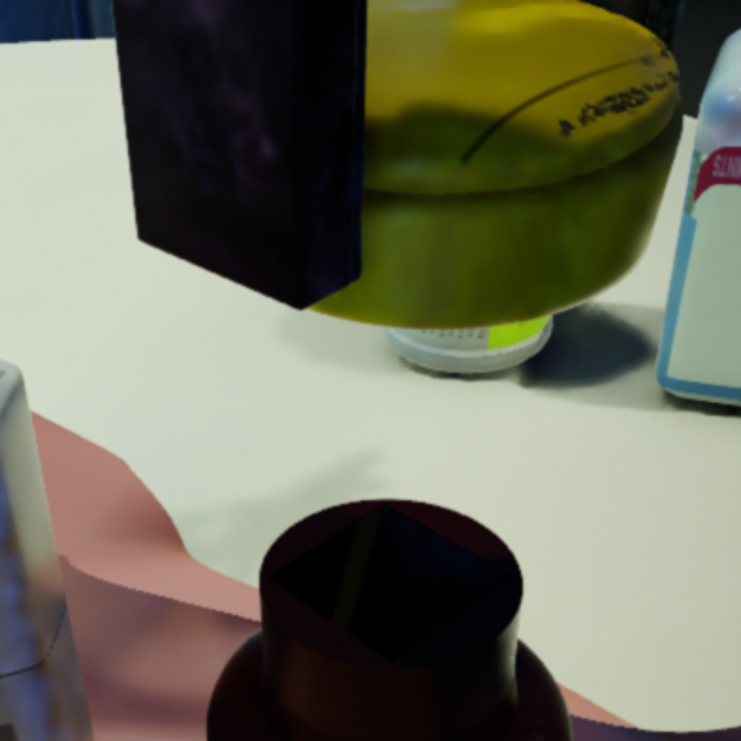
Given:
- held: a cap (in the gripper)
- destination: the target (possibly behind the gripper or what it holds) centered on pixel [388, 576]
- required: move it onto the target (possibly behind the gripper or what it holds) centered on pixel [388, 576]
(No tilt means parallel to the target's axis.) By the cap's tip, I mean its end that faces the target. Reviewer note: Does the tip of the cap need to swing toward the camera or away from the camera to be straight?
The tip needs to swing 3.5° toward the camera.
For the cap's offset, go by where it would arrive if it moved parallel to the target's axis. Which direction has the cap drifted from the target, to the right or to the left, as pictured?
It has drifted to the right.
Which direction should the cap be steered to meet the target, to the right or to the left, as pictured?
It should be steered to the left.
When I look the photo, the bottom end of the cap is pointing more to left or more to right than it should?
left
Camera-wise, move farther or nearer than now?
Farther
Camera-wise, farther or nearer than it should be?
Nearer
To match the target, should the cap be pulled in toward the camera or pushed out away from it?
Pushed out
